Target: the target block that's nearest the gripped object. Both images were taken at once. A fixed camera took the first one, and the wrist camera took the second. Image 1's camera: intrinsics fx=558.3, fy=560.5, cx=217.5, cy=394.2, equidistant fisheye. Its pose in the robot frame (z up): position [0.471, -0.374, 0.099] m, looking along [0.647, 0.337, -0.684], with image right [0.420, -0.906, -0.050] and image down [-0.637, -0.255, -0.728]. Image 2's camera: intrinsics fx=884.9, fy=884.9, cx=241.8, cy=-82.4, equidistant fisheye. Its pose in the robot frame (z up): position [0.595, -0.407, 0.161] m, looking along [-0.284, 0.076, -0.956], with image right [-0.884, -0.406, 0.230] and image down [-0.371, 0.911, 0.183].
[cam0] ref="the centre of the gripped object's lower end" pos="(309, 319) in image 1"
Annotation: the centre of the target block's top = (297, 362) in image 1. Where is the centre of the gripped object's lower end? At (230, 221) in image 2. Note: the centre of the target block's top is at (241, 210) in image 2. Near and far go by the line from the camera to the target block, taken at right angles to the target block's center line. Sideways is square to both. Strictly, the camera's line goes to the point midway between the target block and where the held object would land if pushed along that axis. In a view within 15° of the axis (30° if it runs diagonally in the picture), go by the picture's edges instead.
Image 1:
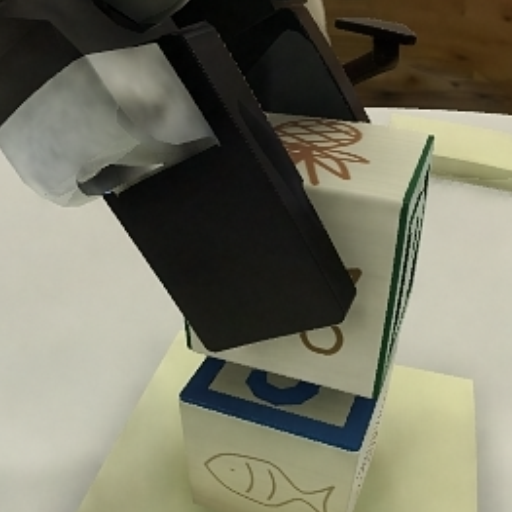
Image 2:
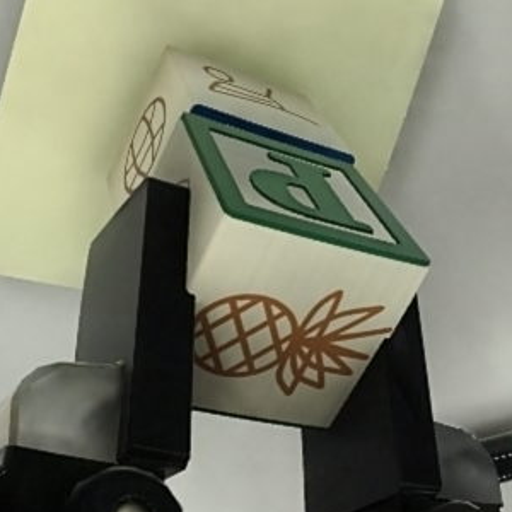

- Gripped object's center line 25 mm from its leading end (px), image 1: (315, 174)
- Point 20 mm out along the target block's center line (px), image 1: (302, 256)
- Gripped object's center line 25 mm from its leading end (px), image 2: (275, 315)
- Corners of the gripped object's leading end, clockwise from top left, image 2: (180, 109), (354, 164), (274, 315), (105, 273)
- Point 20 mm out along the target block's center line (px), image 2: (273, 277)
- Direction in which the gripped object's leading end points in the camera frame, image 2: [-0.24, -0.19, 0.95]
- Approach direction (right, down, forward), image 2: [-0.23, -0.18, 0.96]
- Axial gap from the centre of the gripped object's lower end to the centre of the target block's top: 6.4 mm
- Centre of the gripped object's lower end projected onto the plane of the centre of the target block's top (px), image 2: (221, 201)
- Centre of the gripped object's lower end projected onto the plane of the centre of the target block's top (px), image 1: (307, 350)
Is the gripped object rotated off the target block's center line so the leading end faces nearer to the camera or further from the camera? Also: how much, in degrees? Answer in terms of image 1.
Further, 1°
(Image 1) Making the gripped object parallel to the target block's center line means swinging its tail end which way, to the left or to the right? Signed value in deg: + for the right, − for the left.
0
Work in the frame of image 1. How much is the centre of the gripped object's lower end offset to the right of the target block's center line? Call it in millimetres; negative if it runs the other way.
1.6
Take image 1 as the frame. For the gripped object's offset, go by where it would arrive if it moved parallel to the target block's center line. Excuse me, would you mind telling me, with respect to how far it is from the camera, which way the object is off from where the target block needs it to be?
Too far from the camera
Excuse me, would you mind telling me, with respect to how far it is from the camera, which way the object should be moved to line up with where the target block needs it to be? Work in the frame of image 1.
Nearer the camera
